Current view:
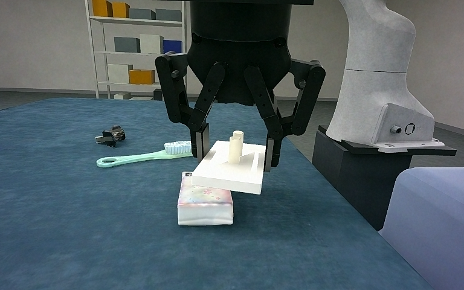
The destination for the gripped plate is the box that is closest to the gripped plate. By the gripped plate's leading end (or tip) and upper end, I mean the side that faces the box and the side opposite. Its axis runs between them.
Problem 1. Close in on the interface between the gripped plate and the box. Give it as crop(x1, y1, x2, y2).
crop(140, 100, 330, 290)
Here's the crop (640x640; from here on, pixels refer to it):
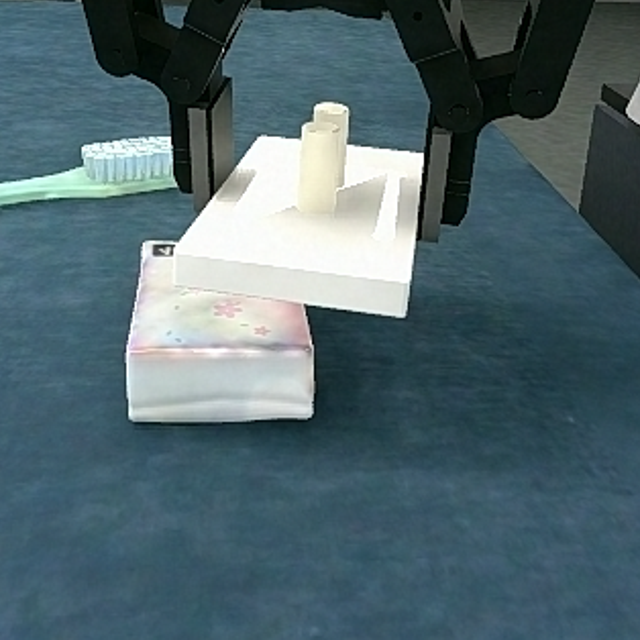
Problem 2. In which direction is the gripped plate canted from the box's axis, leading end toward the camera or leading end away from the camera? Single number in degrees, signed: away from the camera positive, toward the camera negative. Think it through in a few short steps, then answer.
If it were straight, the gripped plate would be seen about 67° from end-on
It's seen about 66° from end-on
Its upper end leans 67 - 66 = 1° toward the camera, so its leading end points away from the camera
Final answer: 1
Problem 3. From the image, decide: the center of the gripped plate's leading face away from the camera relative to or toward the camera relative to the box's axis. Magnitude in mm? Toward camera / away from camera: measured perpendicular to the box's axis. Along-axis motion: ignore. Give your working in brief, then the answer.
Leading end at (317, 225), box at (219, 287)
Gap along the axis ≈ 24.8 mm
Pushed straight on, it lands at (314, 299)
Its miss has a component of 9.5 px toward the camera
Scale that way ≈ 1.51 px/mm
Offset = 9.5 / 1.51 = 6.3 mm
Final answer: Toward, 6.3 mm
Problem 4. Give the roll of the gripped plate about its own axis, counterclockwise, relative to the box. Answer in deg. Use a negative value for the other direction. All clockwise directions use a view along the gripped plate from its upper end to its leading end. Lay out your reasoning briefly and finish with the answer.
Across its leading end, its midline runs from (222, 213) to (416, 237)
Matched to the box, that would run from (219, 224) to (414, 226)
So it's rolled about 16° clockwise
Final answer: -16
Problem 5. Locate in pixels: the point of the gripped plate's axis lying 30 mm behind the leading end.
(324, 130)
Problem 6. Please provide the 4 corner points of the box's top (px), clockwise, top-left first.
(143, 239), (292, 238), (314, 348), (122, 350)
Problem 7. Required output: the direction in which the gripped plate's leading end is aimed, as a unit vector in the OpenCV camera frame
[-0.06, 0.95, 0.32]
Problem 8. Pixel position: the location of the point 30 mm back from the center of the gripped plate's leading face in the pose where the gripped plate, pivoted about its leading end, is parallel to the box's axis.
(322, 130)
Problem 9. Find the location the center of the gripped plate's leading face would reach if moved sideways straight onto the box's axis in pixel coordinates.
(219, 214)
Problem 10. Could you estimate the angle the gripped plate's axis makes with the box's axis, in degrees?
1 degree
